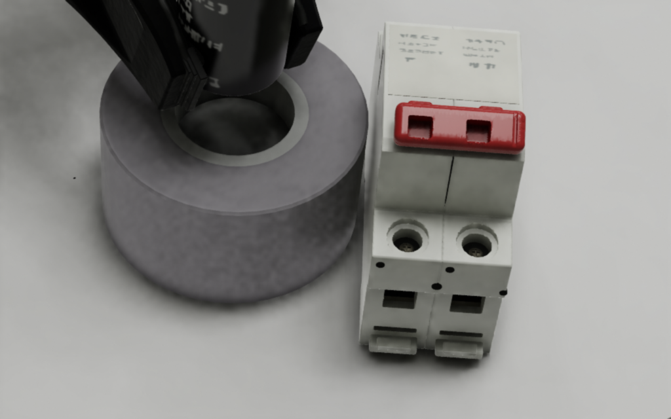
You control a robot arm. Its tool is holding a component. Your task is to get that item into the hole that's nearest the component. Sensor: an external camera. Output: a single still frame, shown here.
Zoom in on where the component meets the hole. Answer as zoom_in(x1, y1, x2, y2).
zoom_in(70, 0, 350, 280)
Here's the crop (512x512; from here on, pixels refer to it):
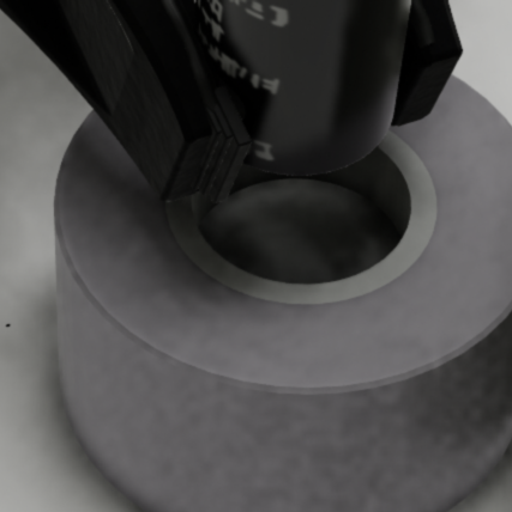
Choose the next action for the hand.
Tilt the component's tail end 2.9° left, pivoting on its lower end. Move the component 2.1 mm right and 1.1 mm to the near side. Then push it straight in.
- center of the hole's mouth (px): [301, 201]
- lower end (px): [290, 103]
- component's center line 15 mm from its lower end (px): [300, 26]
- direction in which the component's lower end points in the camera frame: [-0.13, 0.61, 0.78]
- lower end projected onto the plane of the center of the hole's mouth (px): [286, 194]
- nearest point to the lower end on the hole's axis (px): [306, 110]
